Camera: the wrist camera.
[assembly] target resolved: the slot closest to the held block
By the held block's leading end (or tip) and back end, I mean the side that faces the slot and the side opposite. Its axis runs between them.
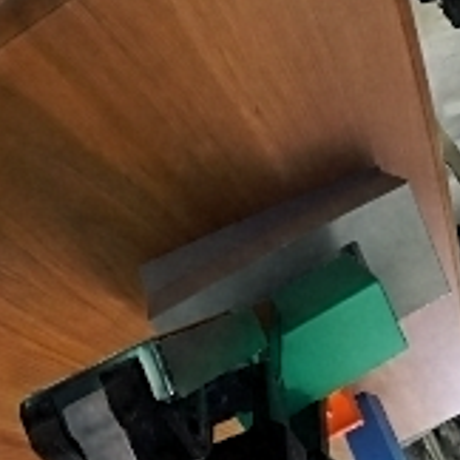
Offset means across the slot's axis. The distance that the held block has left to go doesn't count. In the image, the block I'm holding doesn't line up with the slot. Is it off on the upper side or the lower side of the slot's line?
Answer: lower
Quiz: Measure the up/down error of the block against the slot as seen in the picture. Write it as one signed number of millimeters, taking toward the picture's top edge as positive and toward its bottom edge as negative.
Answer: -2.2 mm
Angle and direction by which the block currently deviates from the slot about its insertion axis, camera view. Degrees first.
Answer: 2° counterclockwise
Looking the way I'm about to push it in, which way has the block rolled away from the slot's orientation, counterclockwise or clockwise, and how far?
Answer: Counterclockwise, 2°.
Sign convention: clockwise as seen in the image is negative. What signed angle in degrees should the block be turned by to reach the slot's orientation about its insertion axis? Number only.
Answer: -2
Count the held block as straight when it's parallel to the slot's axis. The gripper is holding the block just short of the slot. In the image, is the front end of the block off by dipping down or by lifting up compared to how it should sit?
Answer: up
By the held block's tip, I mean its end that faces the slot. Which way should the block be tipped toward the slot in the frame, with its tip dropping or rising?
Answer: dropping
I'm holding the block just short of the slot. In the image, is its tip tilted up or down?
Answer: Up
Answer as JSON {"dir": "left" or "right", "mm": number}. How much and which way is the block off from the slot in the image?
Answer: {"dir": "left", "mm": 3.2}
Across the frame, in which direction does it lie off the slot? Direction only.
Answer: left
